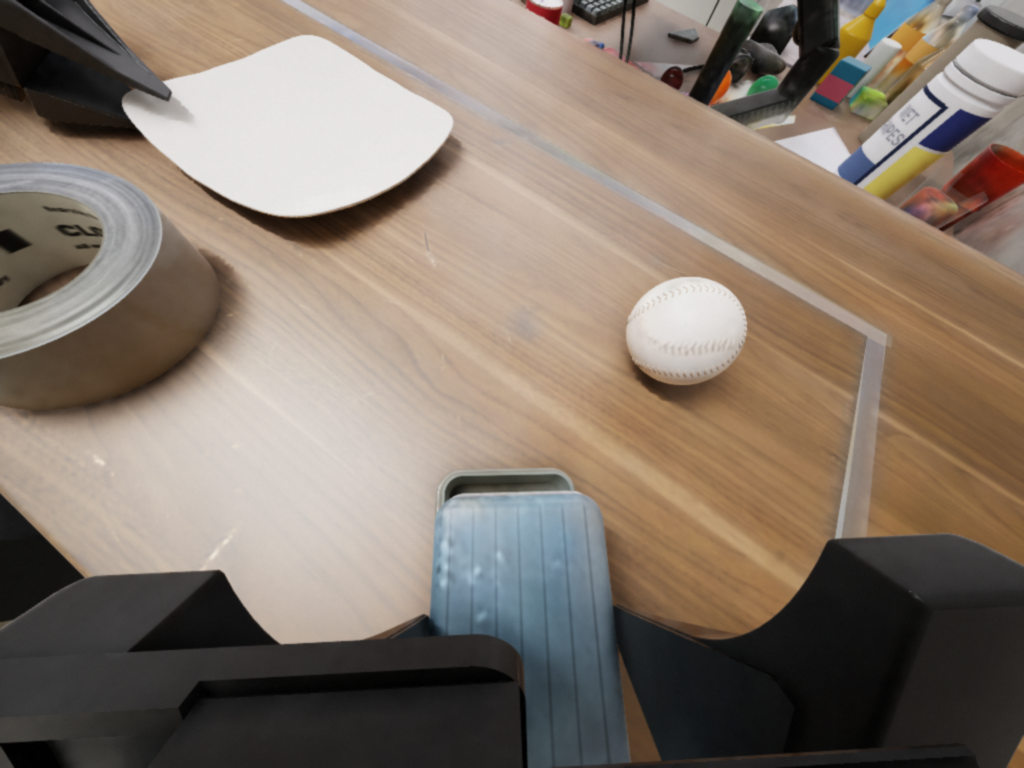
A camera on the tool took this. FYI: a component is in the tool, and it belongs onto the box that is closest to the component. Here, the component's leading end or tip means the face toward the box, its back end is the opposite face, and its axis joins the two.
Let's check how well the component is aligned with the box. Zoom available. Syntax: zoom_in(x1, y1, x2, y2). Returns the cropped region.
zoom_in(320, 278, 810, 768)
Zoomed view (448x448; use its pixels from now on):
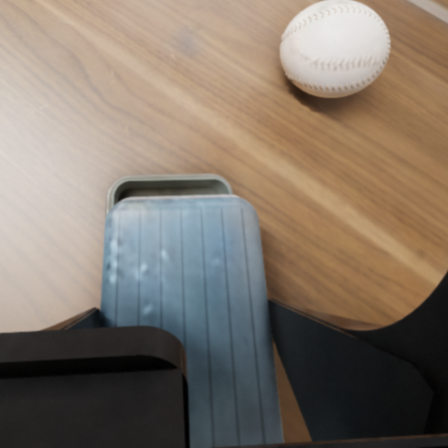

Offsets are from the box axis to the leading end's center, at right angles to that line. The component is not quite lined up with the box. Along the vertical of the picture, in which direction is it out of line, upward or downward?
Downward

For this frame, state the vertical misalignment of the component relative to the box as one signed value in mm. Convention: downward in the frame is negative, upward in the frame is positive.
-15 mm

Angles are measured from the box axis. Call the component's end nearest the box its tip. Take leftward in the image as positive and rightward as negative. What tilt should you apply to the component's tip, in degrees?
8.6°

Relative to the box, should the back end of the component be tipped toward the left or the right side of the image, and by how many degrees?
Toward the right side, 8.6 degrees

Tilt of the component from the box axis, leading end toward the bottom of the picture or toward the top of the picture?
Up

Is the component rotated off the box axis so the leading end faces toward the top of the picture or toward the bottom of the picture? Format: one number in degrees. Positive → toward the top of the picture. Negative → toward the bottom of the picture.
3.7

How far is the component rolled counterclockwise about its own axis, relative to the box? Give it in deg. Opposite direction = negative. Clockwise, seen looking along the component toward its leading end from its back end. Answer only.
-0.8
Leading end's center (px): [184, 325]
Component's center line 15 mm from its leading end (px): [185, 337]
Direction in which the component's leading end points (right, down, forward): [0.00, 0.35, 0.94]

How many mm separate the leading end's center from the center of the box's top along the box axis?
Hard to tell when looking along the axis: probably 0 to 18 mm. A look from the side would help.
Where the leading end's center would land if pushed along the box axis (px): [180, 318]
